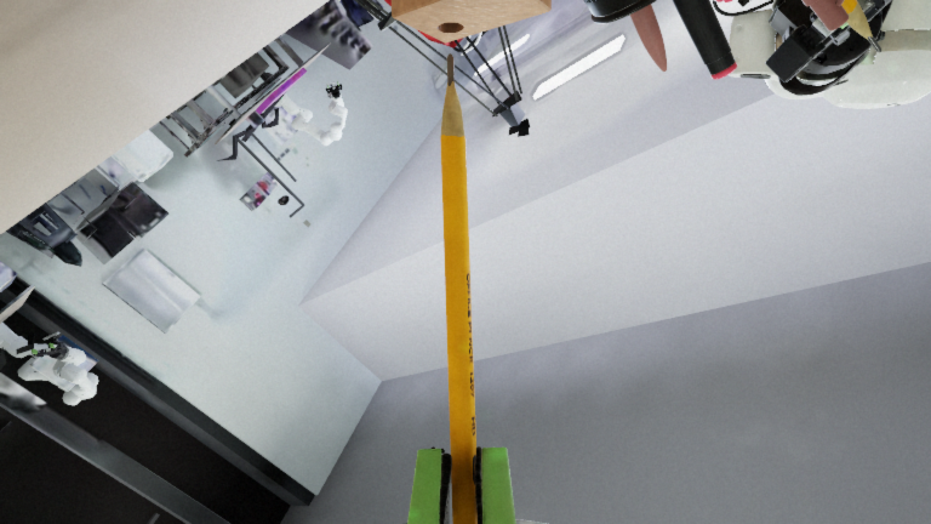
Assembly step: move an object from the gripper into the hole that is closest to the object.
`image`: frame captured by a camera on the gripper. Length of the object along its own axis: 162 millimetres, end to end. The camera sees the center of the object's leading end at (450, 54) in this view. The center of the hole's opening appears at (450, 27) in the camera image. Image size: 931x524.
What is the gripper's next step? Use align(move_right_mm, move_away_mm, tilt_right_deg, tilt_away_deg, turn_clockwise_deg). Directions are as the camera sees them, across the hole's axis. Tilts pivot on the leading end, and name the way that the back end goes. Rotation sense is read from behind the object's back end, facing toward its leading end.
align(0.4, 1.7, 0, 6, 0)
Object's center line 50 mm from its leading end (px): (455, 218)
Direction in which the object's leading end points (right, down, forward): [-0.03, -1.00, 0.08]
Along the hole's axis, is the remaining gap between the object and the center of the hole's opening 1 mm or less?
No
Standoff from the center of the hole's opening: 8.5 mm
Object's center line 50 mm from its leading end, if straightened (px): (456, 220)
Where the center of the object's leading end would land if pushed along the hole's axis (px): (449, 25)
